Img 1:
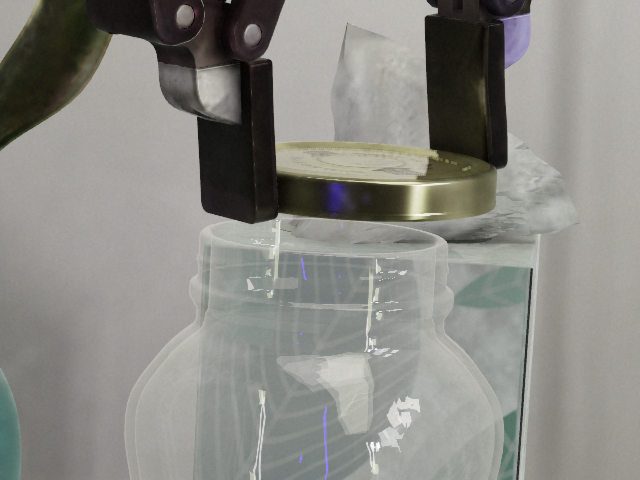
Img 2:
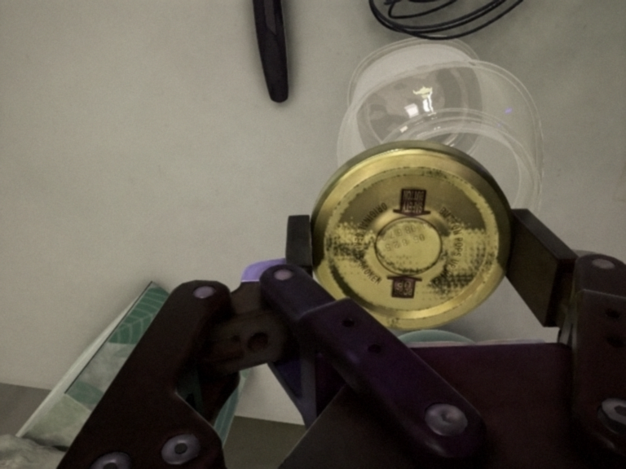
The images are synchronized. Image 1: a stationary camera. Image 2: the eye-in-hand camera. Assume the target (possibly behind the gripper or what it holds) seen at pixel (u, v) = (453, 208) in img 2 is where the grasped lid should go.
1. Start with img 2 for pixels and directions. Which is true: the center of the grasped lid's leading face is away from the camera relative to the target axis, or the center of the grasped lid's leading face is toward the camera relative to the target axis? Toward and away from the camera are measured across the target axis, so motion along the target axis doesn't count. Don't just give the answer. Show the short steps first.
Img 2: leading end at [406, 235], target at [453, 208]
Img 1: leading end at [357, 198], target at [324, 235]
Let g be the gap along the axis, d the offset away from img 2's camera, and s the offset to the right in img 2
s ≈ -17.0 mm
In img 2 it looks 3.5 mm out along the axis: 0.42 g + 0.9 d + 0.1 s = 3.5
In img 1 it looks 9.1 mm out along the axis: 0.99 g + 0.08 d - 0.12 s = 9.1
Solving: g = 6.9 mm, d = 2.5 mm
Final answer: away
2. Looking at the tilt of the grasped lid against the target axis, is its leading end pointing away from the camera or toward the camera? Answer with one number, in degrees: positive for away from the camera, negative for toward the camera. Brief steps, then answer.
Leading end at [406, 235]
10 mm back along its center line: [409, 248]
If it were straight, that would be at [408, 249]
The difference has a component of 0.4 px toward the camera
At about 2.74 px/mm, that's 0.4 / 2.74 = 0.1 mm
Its tail end leans asin(0.1 / 10) = 1° that way, so its leading end points away from the camera
Final answer: 1
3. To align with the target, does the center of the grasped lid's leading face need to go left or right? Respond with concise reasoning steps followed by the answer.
Leading end at [406, 235], target at [453, 208]
Gap along the axis ≈ 6.9 mm
Pushed straight on, it lands at [405, 226]
Its miss has a component of 50.2 px left
Scale that way ≈ 2.95 px/mm
Offset = 50.2 / 2.95 = 17.0 mm
Final answer: right
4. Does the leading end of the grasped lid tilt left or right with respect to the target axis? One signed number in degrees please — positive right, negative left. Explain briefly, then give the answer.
Leading end at [406, 235]
10 mm back along its center line: [409, 248]
If it were straight, that would be at [408, 249]
The difference has a component of 0.6 px right
At about 3.15 px/mm, that's 0.6 / 3.15 = 0.2 mm
Its tail end leans asin(0.2 / 10) = 1° that way, so its leading end points left
Final answer: -1
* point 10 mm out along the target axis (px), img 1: [326, 192]
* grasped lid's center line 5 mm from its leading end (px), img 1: [358, 178]
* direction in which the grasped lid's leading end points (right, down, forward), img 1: [-0.05, 0.98, 0.17]
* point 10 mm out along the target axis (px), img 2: [457, 220]
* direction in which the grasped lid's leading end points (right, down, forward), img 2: [0.10, -0.43, 0.90]
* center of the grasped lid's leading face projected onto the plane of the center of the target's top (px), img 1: [356, 227]
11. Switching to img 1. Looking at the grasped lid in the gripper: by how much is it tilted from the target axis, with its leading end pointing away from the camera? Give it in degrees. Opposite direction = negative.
1
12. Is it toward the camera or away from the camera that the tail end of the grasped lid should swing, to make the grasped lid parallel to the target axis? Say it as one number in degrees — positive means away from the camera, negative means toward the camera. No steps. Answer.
1
